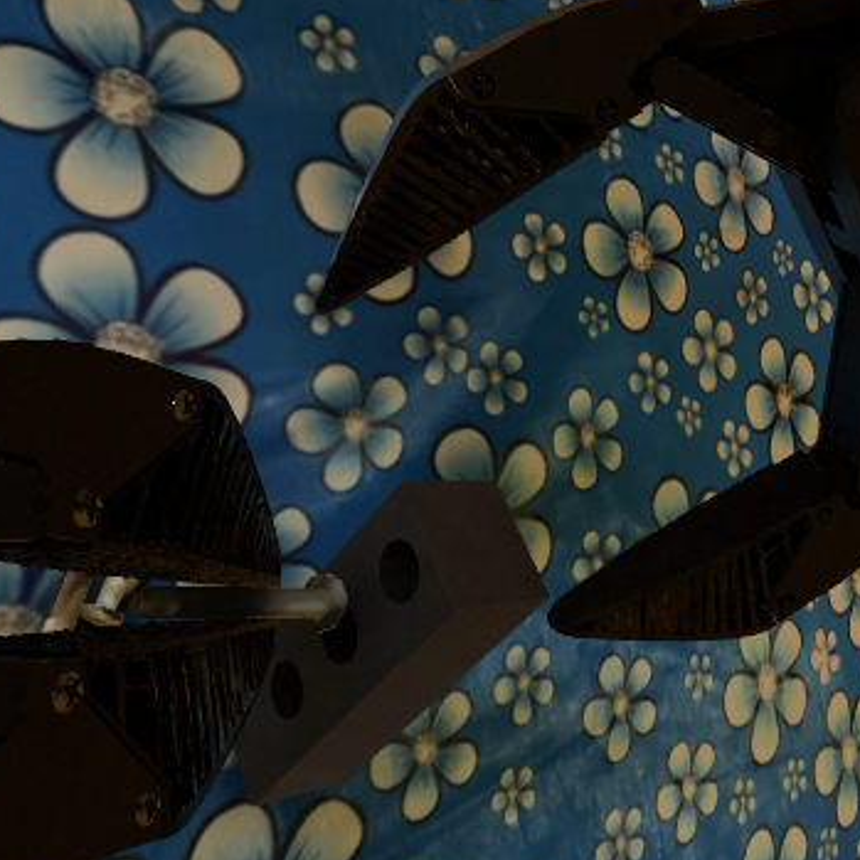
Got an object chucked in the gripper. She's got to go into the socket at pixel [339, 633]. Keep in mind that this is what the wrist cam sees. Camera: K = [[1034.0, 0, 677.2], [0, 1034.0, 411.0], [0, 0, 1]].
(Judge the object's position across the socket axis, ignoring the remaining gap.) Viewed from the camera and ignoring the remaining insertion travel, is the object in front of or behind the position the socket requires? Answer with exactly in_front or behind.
in_front

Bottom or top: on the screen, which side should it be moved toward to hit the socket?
bottom

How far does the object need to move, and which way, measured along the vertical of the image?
7 mm toward the bottom

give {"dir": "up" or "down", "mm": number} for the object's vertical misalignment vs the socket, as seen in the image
{"dir": "up", "mm": 7}

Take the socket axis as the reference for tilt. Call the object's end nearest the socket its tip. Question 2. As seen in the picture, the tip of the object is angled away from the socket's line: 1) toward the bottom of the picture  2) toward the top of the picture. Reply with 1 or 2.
1

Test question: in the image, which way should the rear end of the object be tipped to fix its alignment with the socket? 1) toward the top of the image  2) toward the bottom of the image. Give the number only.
2

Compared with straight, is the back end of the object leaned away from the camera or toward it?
Toward the camera

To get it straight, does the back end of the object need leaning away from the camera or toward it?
Away from the camera
